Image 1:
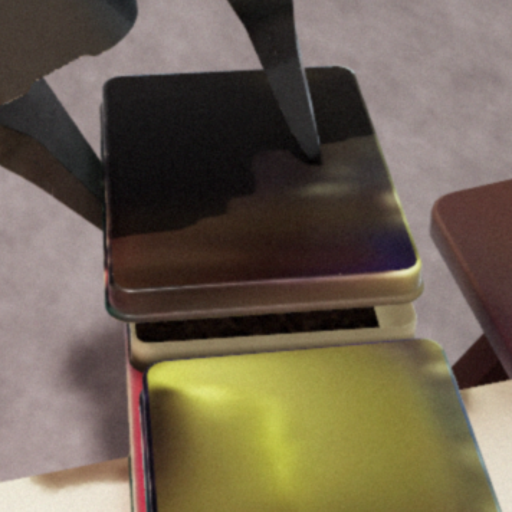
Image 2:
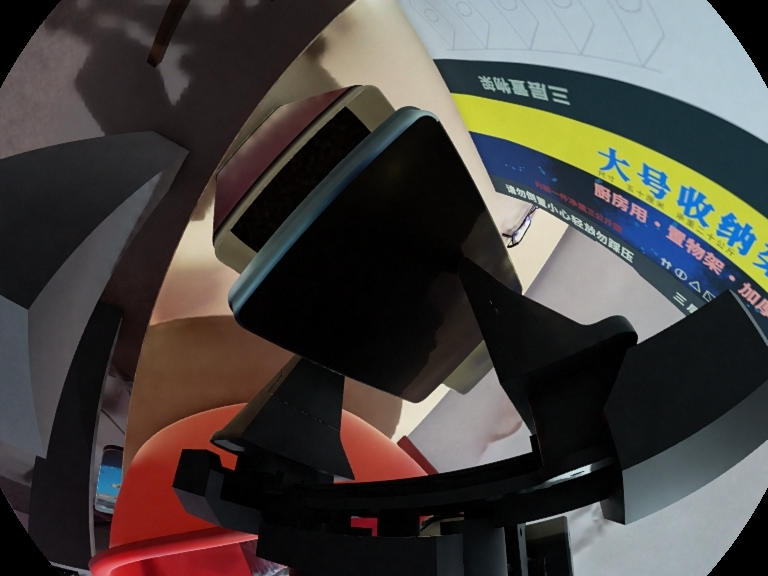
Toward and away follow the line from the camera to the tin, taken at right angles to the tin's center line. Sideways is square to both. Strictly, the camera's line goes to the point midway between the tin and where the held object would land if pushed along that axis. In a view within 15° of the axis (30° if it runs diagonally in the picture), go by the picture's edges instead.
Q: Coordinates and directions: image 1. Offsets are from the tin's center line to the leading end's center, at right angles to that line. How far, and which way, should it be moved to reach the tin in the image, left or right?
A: 2.9 mm right
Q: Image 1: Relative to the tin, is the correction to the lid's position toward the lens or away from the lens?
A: Away from the lens
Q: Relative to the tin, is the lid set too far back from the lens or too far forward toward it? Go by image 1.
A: Too far forward toward the lens, 11.6 mm.
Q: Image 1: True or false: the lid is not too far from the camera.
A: True
